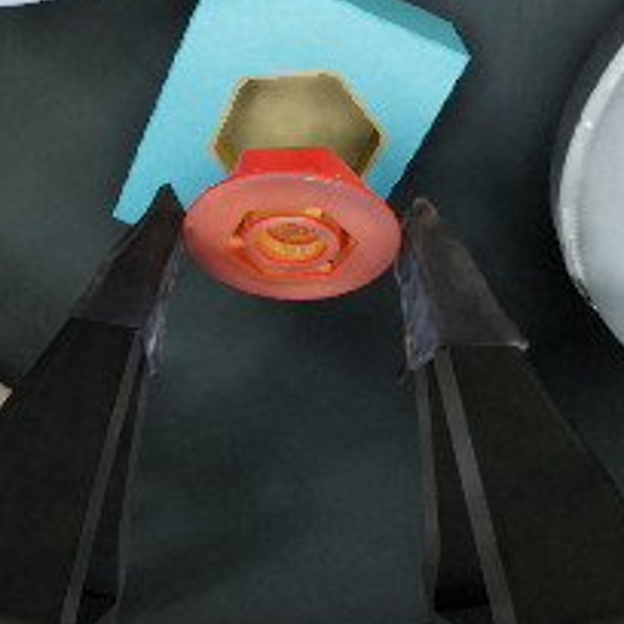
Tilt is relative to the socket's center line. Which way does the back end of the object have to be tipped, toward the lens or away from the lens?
Toward the lens
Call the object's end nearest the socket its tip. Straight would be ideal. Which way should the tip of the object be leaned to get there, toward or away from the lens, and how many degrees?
Away from the lens, 17°
